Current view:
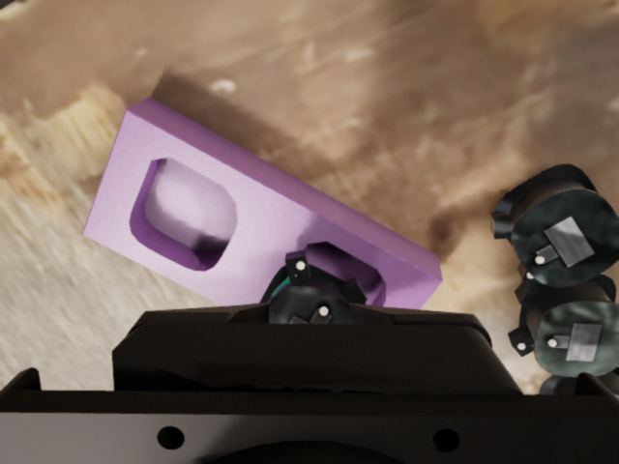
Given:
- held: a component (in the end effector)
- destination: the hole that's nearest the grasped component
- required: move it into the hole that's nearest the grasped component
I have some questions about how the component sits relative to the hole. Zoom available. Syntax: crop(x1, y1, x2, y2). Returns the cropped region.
crop(200, 130, 480, 410)
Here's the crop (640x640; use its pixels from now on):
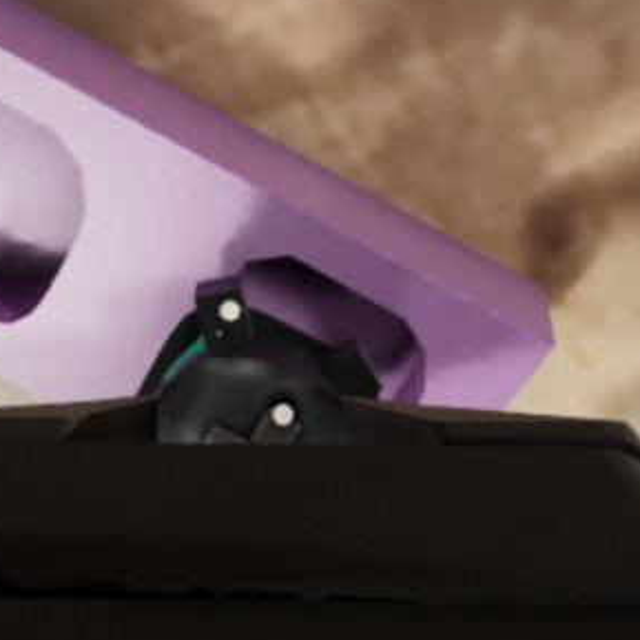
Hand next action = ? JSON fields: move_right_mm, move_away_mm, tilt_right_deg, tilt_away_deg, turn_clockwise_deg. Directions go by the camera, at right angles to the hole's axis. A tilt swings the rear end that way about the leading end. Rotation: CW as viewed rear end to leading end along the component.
{"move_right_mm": 6.7, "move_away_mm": -1.4, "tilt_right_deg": -5, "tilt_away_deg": 13, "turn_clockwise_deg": 0}
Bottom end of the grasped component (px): (254, 410)
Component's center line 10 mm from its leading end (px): (255, 435)
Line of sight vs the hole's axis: 33.2°
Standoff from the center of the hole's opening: 8.7 mm
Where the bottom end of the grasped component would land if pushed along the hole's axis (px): (261, 380)
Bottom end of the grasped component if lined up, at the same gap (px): (297, 411)
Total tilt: 14.0°
